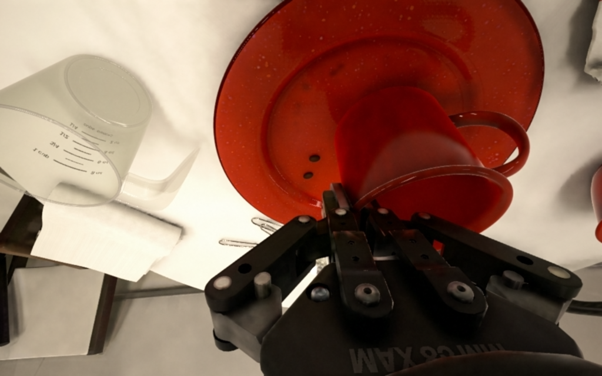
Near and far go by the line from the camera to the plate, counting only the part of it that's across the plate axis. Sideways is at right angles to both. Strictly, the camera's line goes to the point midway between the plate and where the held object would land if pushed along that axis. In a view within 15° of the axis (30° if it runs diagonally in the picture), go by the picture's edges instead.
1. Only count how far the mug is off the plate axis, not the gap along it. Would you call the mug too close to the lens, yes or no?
Yes
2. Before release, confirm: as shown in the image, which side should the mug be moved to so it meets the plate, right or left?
Left
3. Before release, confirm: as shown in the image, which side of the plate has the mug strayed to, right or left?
Right
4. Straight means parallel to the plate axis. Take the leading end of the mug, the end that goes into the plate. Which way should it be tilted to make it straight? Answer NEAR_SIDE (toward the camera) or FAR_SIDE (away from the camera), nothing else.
FAR_SIDE
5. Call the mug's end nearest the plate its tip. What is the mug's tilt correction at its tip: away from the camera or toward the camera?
The tip needs 4° away from the camera.
